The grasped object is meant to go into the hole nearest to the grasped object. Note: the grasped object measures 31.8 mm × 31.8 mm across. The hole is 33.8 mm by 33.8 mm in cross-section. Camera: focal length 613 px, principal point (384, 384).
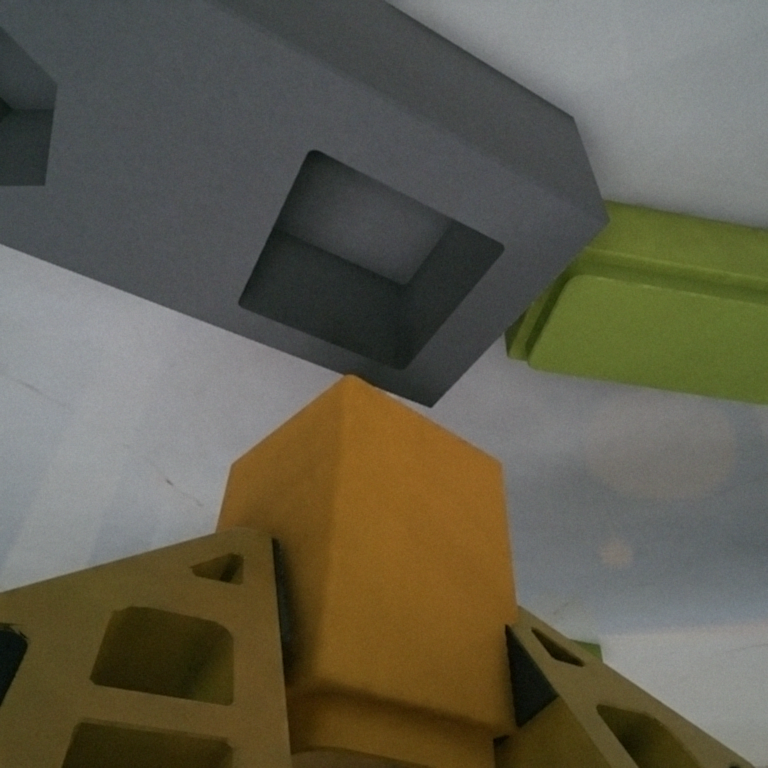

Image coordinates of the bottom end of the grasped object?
(364, 464)

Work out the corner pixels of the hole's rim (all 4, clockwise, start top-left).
(310, 146), (508, 246), (402, 372), (236, 305)

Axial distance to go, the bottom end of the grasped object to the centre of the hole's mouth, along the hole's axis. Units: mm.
25.2 mm

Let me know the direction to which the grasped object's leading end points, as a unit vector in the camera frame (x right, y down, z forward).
[0.04, -0.75, 0.66]

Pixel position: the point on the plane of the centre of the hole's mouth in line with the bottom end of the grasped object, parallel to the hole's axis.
(372, 353)

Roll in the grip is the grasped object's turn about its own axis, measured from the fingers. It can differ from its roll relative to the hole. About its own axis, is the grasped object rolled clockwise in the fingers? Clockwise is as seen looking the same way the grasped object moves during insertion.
yes

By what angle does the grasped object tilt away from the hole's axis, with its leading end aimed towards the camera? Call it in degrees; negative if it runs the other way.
+1

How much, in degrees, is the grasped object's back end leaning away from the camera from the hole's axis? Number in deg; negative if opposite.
+1

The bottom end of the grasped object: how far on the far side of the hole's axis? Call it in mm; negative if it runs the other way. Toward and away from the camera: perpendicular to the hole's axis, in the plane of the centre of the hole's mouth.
+17.7

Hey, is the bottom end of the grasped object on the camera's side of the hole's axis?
no

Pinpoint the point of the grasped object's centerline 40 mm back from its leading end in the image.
(345, 747)

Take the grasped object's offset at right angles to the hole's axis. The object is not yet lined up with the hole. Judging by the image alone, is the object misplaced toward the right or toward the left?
Toward the right

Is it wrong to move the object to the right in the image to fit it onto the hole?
Yes

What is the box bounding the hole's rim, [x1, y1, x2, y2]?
[236, 146, 508, 372]

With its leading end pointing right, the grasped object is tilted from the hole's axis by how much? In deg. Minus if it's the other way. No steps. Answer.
0

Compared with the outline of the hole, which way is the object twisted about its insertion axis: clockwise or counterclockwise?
It's twisted clockwise.

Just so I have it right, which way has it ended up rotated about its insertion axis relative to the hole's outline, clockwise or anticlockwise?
Clockwise
